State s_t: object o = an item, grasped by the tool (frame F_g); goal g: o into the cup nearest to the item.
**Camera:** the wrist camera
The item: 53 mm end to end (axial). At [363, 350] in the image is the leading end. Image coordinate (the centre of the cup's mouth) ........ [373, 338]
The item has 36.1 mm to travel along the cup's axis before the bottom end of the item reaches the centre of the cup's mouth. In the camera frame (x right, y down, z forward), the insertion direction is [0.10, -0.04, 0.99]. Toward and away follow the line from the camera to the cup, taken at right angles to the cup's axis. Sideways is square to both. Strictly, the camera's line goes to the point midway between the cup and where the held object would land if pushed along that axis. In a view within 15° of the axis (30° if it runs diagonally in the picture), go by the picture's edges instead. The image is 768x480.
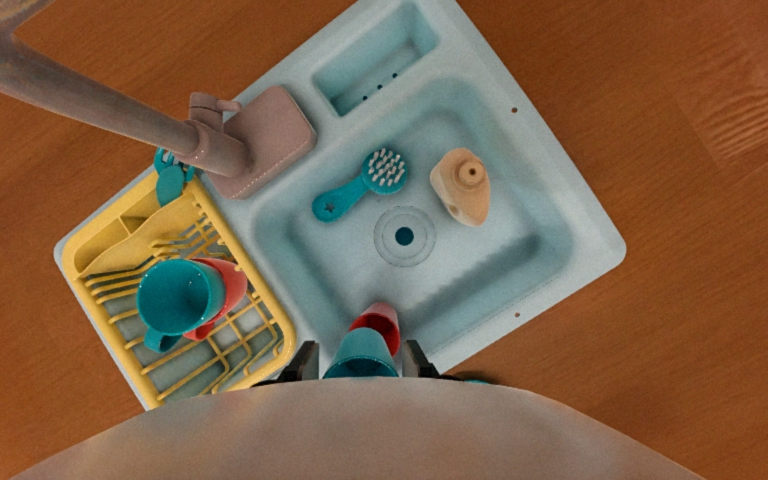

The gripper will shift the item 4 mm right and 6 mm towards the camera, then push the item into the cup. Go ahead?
No. That move goes the wrong way. Tilt the item's back end 8.2 degrees left and 3.2 degrees away from the camera, pivoting on its leading end. Move the item 4 mm right and 6 mm away from the camera. Then guide it straight in.
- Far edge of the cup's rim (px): [365, 361]
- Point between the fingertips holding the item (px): [361, 370]
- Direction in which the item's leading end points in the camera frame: [-0.05, -0.04, 1.00]
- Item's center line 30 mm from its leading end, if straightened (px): [353, 373]
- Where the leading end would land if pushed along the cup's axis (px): [371, 330]
